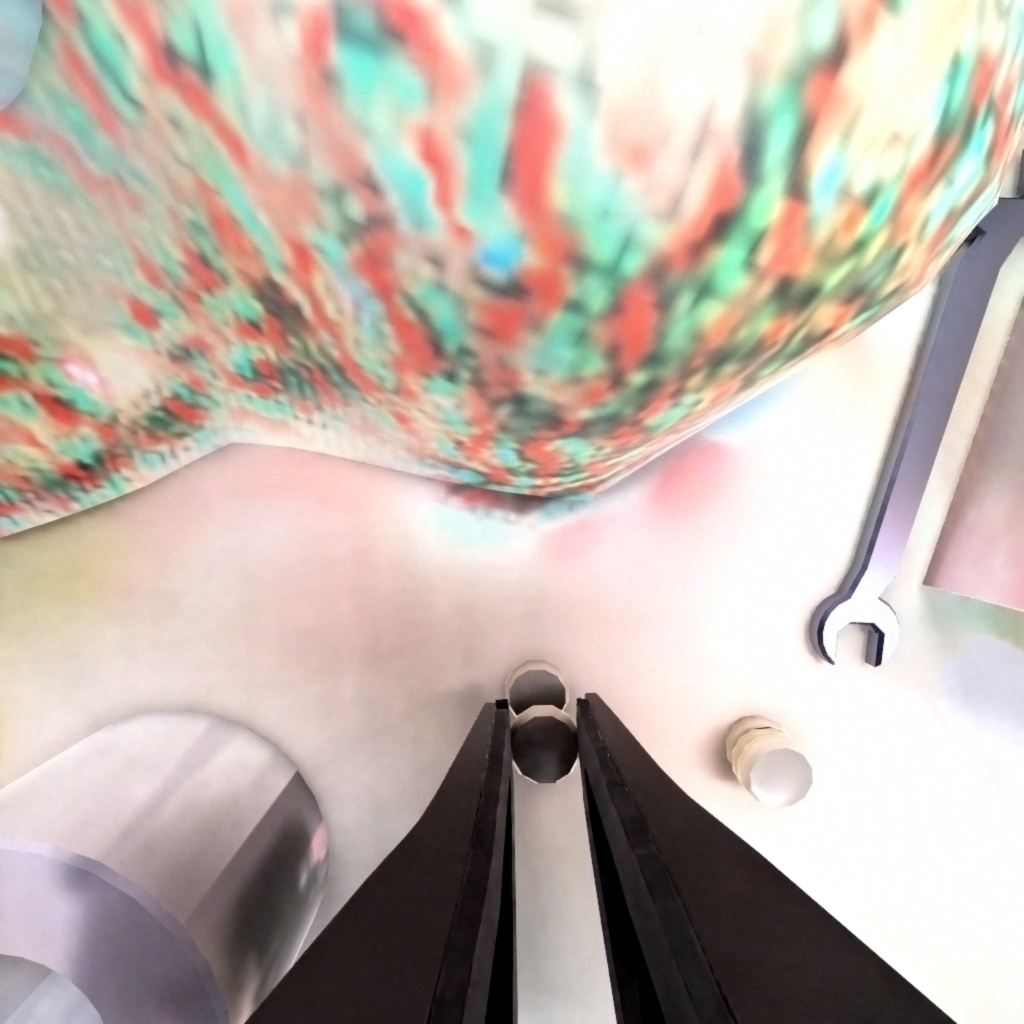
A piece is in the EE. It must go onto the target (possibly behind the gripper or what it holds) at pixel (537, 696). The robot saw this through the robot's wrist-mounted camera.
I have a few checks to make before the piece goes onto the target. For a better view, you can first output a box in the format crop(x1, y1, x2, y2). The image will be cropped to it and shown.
crop(450, 620, 630, 800)
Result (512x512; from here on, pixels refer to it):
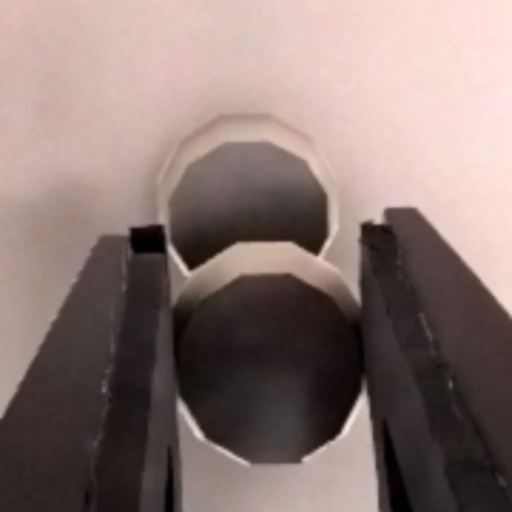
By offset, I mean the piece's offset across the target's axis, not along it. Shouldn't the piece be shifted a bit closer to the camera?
Yes
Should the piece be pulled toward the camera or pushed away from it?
pulled
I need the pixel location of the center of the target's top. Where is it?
(249, 218)
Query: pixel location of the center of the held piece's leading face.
(266, 338)
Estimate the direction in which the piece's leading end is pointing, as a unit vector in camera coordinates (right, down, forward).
[0.03, 0.07, 1.00]
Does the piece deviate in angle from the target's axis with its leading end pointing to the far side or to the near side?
far side
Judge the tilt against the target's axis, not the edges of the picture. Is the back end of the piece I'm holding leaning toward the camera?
Yes.
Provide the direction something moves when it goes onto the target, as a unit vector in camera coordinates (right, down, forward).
[0.00, -0.08, 1.00]
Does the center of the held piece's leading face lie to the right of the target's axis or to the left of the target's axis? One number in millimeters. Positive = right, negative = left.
0.3
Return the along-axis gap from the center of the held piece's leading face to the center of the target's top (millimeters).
8.6
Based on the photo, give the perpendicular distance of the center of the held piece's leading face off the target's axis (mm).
5.4
